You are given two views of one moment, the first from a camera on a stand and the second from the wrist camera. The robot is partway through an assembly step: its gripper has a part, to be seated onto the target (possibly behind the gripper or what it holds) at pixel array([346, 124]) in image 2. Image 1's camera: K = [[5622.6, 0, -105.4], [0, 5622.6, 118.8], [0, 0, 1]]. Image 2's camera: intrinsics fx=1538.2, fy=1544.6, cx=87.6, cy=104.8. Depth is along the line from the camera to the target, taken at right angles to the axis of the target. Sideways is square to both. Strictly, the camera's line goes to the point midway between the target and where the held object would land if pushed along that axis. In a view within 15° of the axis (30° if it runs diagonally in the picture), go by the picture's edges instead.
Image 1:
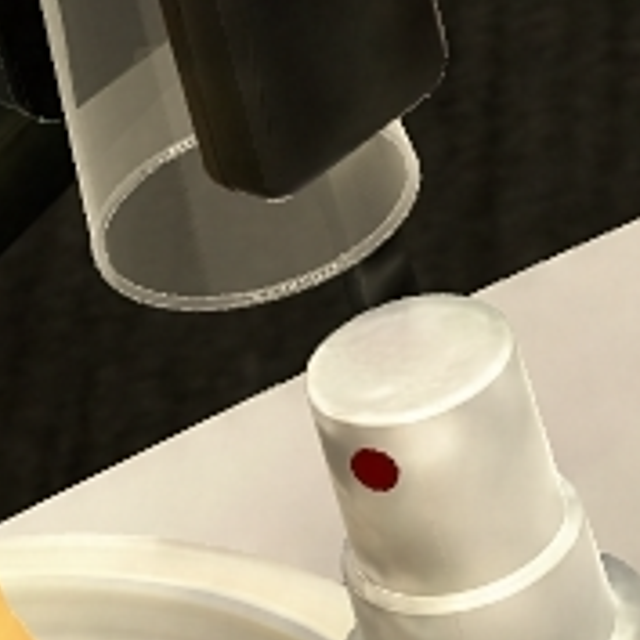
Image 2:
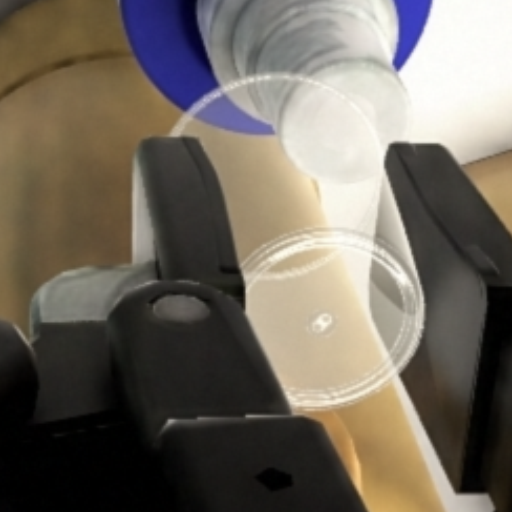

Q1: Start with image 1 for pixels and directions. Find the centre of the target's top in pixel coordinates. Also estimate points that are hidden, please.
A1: (407, 354)
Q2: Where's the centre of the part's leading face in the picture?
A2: (256, 211)
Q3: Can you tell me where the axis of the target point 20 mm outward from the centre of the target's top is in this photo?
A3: (345, 153)
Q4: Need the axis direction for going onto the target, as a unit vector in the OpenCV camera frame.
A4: [0.29, 0.82, 0.49]
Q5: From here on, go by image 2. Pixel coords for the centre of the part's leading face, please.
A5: (270, 177)
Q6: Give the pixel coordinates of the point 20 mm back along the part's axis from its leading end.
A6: (299, 259)
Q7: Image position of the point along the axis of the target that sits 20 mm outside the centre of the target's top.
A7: (381, 195)
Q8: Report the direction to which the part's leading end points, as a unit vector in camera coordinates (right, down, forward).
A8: [-0.05, -0.40, 0.92]
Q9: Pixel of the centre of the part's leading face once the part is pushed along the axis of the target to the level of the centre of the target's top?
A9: (255, 135)
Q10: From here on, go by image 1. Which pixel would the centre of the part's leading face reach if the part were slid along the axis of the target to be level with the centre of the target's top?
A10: (294, 331)
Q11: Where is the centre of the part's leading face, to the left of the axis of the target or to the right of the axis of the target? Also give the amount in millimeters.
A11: 8.2 mm left
